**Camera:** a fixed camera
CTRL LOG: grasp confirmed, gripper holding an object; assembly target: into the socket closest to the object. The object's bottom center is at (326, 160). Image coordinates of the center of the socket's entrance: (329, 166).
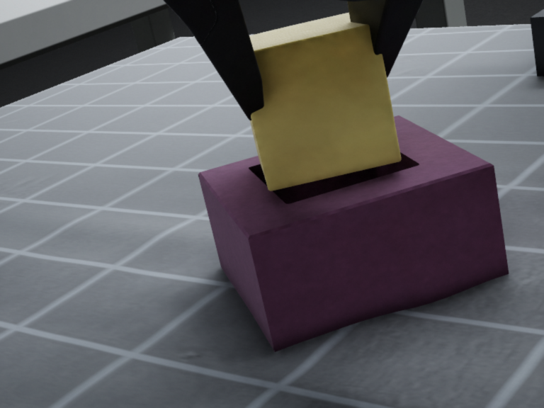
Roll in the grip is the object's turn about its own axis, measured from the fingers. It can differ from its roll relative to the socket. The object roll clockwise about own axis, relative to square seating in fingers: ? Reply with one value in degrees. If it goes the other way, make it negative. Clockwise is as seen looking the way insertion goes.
+9
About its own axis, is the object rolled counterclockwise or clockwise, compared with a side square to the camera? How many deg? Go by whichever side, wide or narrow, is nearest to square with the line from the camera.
4° counterclockwise
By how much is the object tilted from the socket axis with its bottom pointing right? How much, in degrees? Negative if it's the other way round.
0
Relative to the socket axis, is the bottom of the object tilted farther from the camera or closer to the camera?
closer
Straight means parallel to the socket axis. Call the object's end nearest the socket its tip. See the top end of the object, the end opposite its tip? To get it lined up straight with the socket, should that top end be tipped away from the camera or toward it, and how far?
Toward the camera, 3 degrees.
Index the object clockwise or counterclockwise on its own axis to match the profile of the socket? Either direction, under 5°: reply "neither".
counterclockwise
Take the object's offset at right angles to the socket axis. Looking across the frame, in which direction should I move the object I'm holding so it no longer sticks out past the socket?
To the right.
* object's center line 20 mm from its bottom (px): (310, 86)
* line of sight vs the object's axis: 75°
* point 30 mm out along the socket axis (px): (307, 56)
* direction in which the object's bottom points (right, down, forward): [0.21, 0.93, 0.29]
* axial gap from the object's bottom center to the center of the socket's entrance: 2.0 mm
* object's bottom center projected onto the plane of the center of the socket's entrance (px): (327, 167)
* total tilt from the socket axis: 3°
